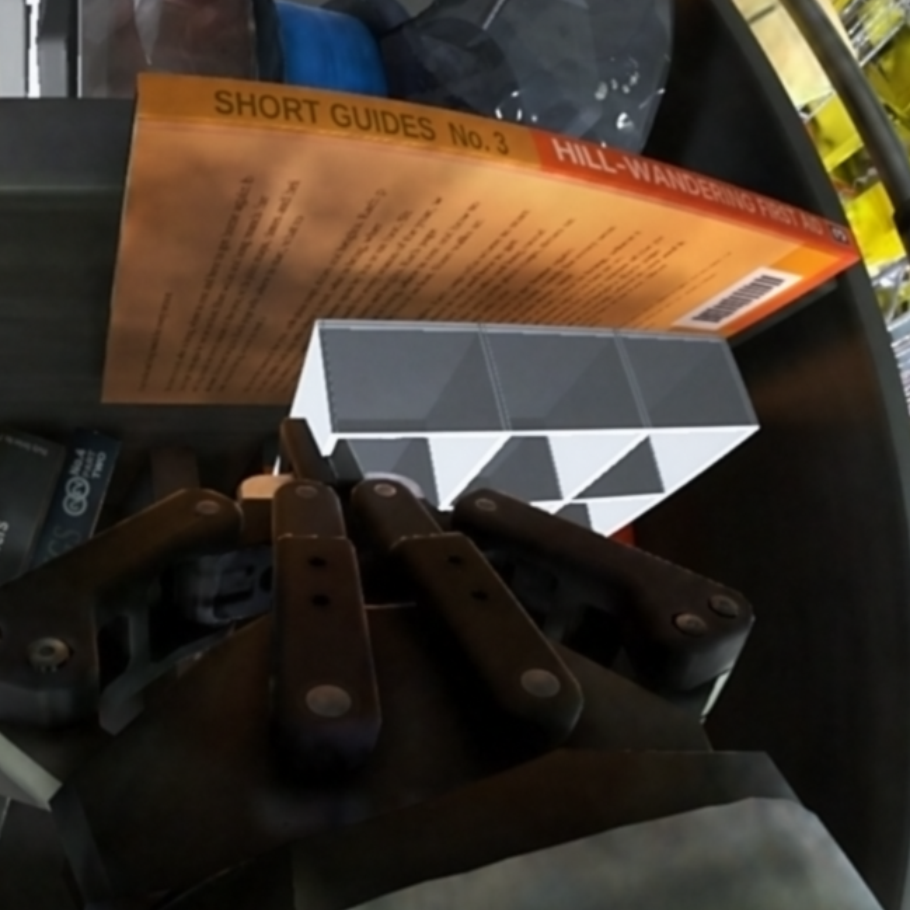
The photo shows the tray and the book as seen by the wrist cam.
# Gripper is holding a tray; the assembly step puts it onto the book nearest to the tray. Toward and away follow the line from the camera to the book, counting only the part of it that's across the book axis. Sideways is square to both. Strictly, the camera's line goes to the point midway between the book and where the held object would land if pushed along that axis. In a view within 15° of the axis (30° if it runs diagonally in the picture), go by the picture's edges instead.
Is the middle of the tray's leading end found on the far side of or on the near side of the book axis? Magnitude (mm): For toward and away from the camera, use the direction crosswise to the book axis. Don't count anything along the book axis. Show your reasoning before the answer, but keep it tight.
Leading end at [486, 413], book at [490, 328]
Gap along the axis ≈ 22.0 mm
Pushed straight on, it lands at [473, 343]
Its miss has a component of 11.3 px to the far side
Scale that way ≈ 1.21 px/mm
Offset = 11.3 / 1.21 = 9.3 mm
Final answer: Far side, 9.3 mm
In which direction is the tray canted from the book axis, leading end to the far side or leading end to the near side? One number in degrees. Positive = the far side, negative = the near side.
+10
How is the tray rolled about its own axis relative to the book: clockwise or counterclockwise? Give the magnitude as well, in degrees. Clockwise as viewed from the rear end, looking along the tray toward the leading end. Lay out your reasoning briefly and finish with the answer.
Across its leading end, its midline runs from [289, 415] to [644, 412]
Matched to the book, that would run from [296, 399] to [629, 424]
So it's rolled about 9° counterclockwise
Final answer: Counterclockwise, 9°
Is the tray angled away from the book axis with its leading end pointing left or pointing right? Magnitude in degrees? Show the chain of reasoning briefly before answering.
Leading end at [486, 413]
20 mm back along its center line: [499, 477]
If it were straight, that would be at [497, 481]
The difference has a component of 3.0 px right
At about 3.49 px/mm, that's 3.0 / 3.49 = 0.9 mm
Its rear end leans asin(0.9 / 20) = 3° that way, so its leading end points left
Final answer: Left, 3°
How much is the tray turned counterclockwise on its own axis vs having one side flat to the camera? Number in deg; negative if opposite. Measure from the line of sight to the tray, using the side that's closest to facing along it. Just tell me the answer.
-27
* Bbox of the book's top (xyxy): [103, 149, 841, 405]
